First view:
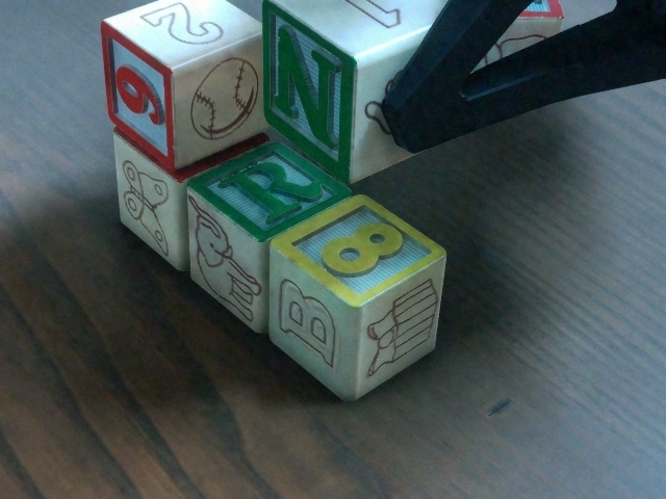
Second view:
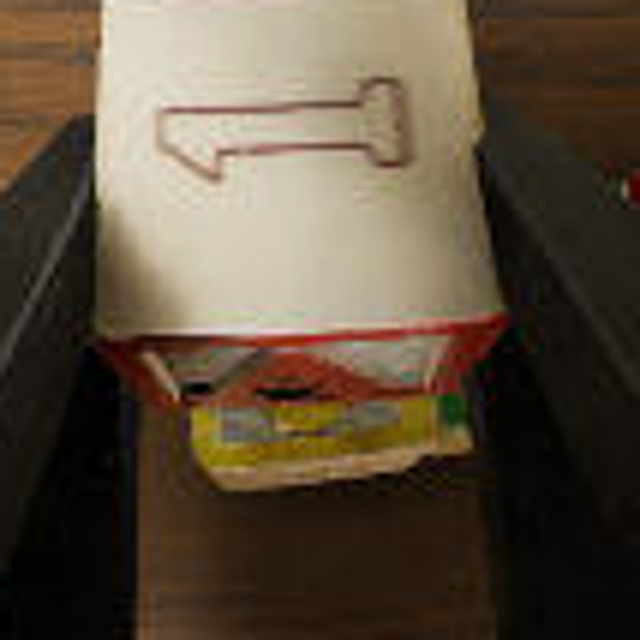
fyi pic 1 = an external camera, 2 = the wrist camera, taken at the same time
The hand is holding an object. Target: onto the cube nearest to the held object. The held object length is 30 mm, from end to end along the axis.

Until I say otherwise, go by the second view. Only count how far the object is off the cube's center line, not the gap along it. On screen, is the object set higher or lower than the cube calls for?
higher
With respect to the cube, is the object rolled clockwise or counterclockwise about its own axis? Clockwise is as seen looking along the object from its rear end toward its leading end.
Clockwise
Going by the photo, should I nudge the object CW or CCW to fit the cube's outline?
Nudge it 4.4° CCW.
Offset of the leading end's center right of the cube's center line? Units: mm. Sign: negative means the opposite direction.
0
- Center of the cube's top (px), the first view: (358, 246)
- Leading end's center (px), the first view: (361, 130)
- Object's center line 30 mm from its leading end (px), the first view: (367, 2)
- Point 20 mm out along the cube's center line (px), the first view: (363, 175)
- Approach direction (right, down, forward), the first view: [-0.04, 0.77, 0.64]
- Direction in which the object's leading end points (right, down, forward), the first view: [-0.03, 0.76, 0.64]
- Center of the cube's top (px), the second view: (304, 344)
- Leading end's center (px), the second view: (296, 260)
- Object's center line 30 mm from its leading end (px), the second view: (289, 140)
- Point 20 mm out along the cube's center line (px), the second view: (302, 307)
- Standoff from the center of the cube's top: 33 mm
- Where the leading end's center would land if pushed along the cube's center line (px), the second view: (301, 332)
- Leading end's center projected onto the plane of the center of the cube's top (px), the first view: (353, 250)
